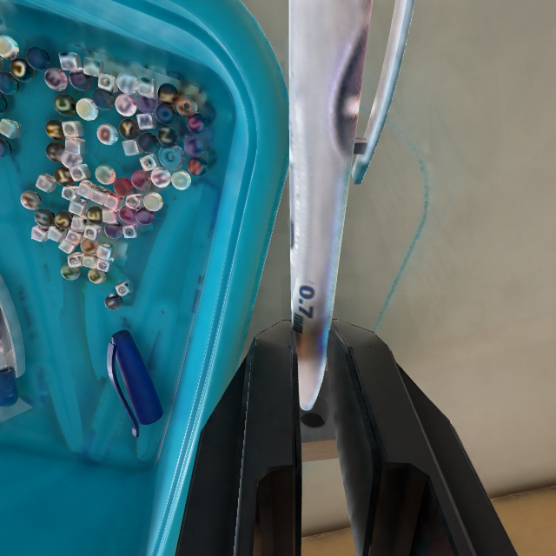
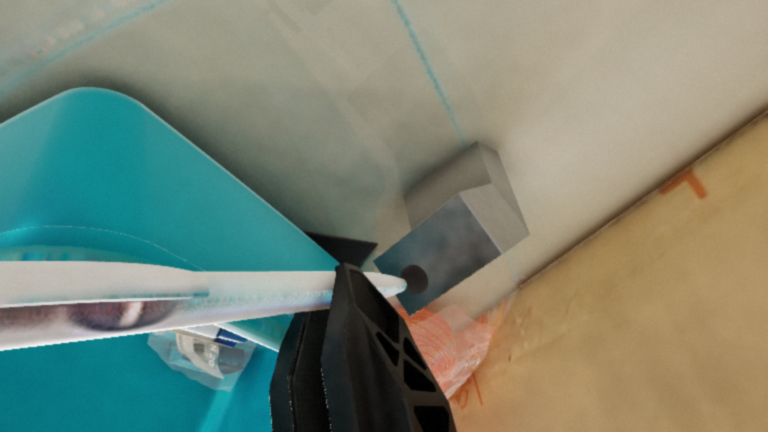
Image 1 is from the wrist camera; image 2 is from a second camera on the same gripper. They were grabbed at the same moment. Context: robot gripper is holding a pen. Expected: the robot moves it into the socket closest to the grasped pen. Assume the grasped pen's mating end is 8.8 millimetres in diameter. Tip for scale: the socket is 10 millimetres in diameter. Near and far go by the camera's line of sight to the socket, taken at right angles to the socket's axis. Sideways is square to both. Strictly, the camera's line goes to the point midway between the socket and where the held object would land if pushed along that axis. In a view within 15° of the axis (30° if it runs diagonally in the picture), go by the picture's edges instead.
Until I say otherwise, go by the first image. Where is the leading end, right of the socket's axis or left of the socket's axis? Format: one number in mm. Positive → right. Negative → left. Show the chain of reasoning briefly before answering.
Leading end at [306, 406], socket at [313, 411]
Gap along the axis ≈ 3.9 mm
Pushed straight in, it lands at [306, 410]
Its miss has a component of 7.4 px left
Scale that way ≈ 3.18 px/mm
Offset = 7.4 / 3.18 = 2.3 mm
Answer: -2.3
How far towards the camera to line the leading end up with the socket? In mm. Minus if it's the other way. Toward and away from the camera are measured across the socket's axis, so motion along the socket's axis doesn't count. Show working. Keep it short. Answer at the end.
The first image: leading end at [306, 406], socket at [313, 411]
The second image: leading end at [402, 284], socket at [414, 279]
Let g be the gap along the axis, d the offset away from the first image's camera, and s the offset to the right in the first image
s ≈ -2.3 mm
In the first image it looks 1.0 mm out along the axis: 0.27 g + 0.96 d + 0.03 s = 1.0
In the second image it looks 3.9 mm out along the axis: 0.5 g - 0.12 d - 0.86 s = 3.9
Solving: g = 3.9 mm, d = 0.0 mm
Answer: 0.0
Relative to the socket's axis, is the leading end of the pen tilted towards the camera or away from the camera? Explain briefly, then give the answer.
If it were straight, the pen would be seen about 16° from end-on
It's seen about 30° from end-on
Its rear end leans 30 - 16 = 14° away from the camera, so its leading end points towards the camera
Answer: towards
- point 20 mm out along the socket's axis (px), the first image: [316, 390]
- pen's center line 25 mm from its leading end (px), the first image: [309, 357]
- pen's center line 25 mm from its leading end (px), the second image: [354, 287]
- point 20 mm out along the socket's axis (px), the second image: [384, 296]
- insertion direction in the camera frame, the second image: [0.49, -0.14, 0.86]
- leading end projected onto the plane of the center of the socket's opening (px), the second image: [408, 281]
